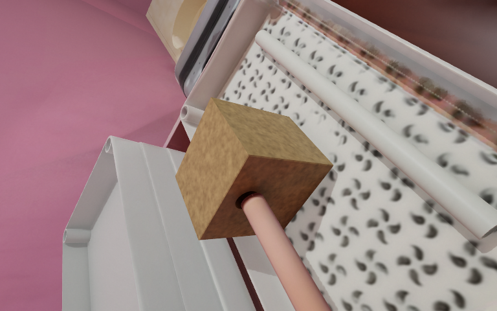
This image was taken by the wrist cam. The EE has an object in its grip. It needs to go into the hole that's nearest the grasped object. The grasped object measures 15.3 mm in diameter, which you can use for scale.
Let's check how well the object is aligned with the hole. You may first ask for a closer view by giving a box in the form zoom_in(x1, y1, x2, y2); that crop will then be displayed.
zoom_in(230, 160, 340, 270)
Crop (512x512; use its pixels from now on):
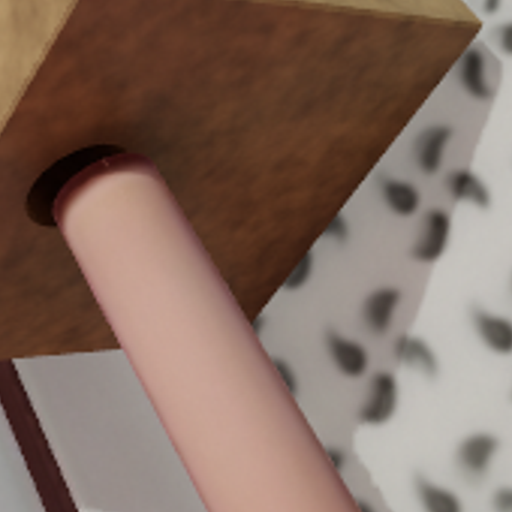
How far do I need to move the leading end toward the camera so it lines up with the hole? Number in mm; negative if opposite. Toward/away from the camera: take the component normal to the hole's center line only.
0
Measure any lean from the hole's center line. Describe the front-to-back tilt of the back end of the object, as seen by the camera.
Leaning away from the camera
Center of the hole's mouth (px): (80, 186)
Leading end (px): (104, 190)
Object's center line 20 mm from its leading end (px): (171, 311)
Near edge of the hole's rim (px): (63, 156)
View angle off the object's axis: 60°
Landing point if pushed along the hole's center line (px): (96, 177)
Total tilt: 3°
